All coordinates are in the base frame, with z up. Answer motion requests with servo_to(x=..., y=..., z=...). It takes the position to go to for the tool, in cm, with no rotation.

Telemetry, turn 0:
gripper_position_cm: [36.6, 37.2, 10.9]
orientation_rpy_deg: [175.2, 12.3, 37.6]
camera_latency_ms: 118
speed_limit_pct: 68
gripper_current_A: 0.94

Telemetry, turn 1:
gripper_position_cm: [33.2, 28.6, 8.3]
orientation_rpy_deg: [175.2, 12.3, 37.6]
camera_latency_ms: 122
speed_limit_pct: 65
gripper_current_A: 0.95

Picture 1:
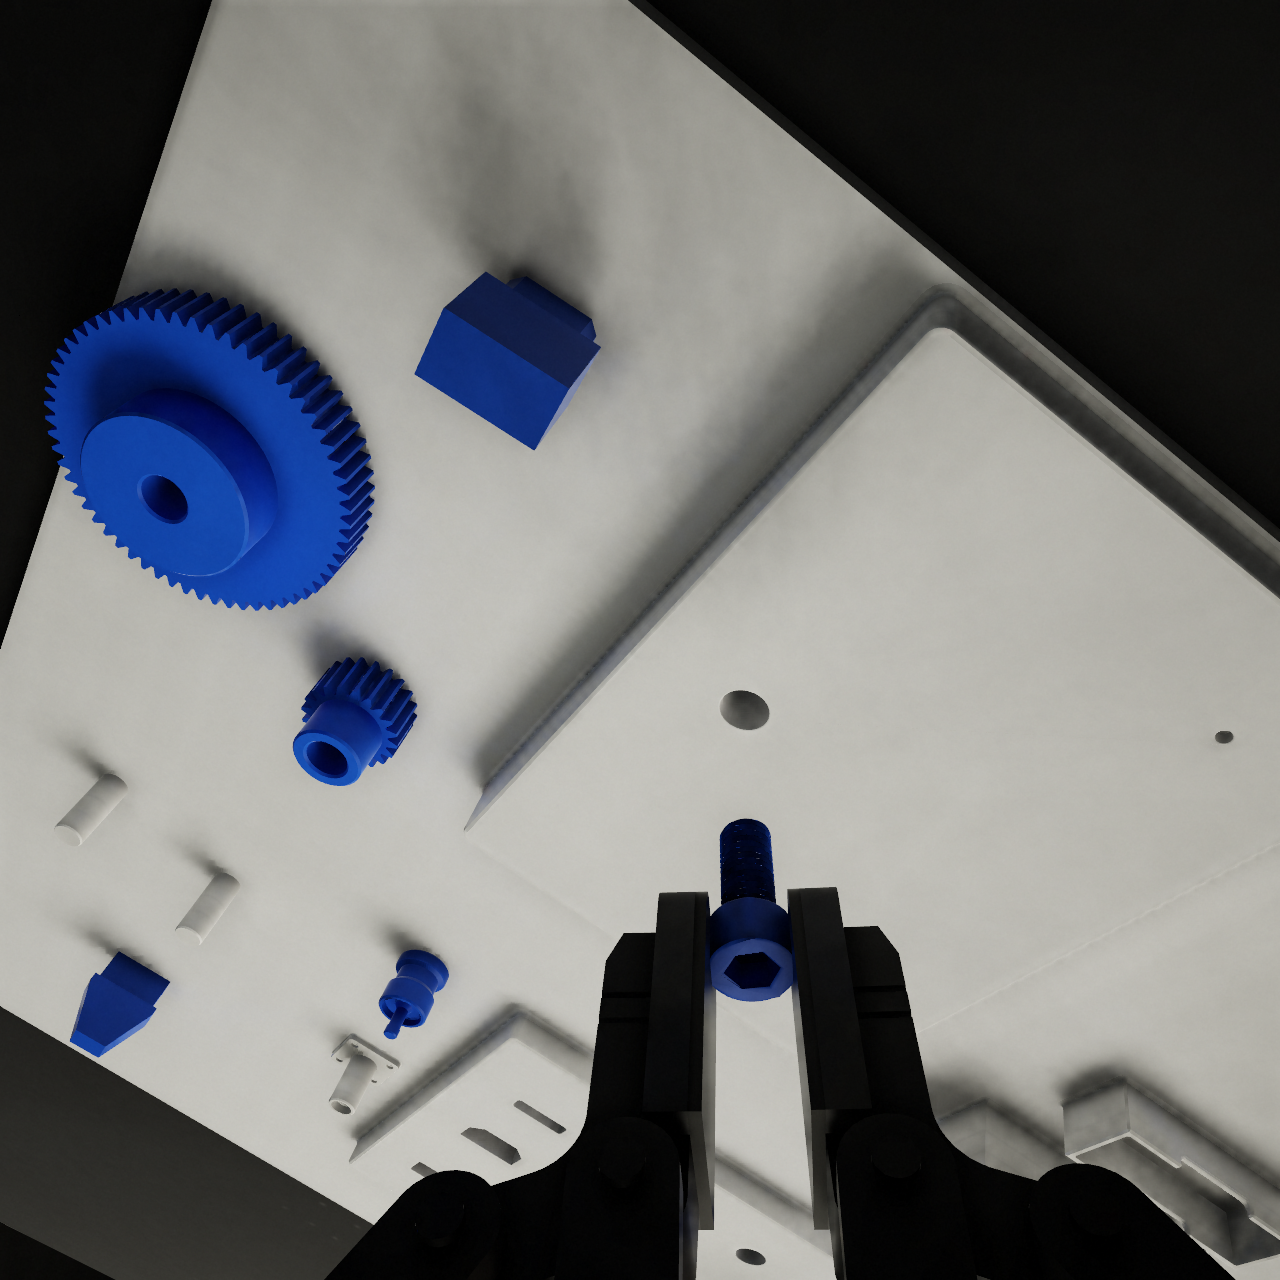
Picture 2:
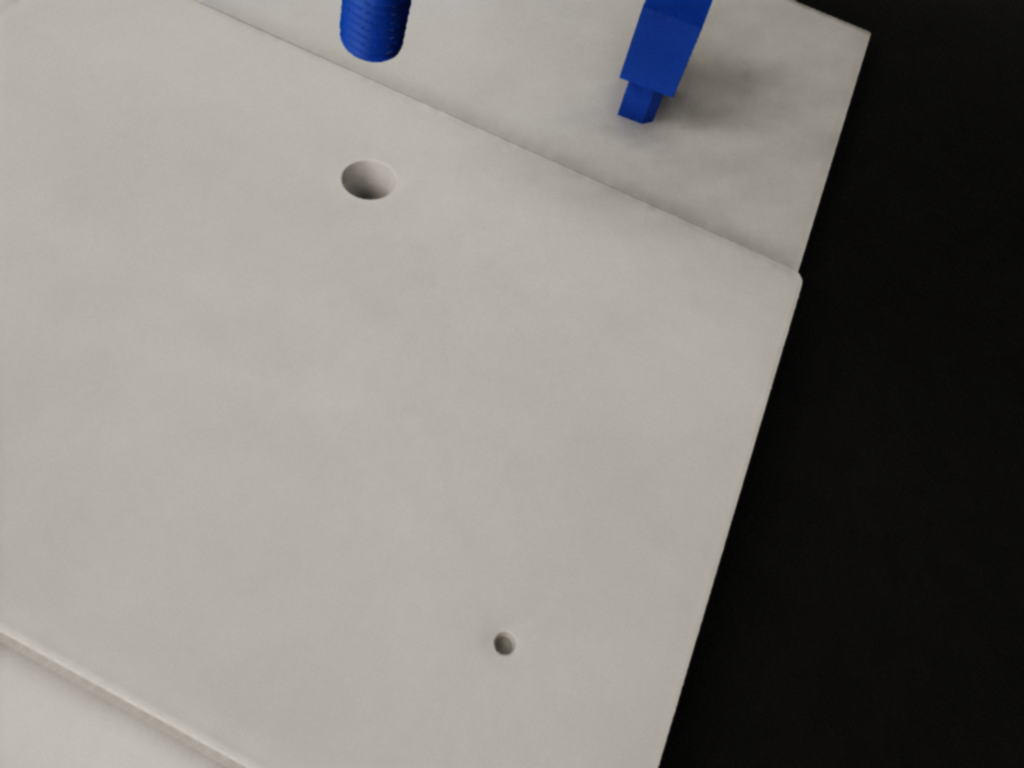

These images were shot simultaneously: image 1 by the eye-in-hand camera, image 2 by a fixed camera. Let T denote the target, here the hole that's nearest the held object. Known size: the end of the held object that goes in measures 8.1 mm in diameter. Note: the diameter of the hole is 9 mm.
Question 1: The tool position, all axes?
[33.2, 28.6, 8.3]
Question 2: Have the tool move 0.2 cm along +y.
servo_to(x=33.2, y=28.8, z=8.3)
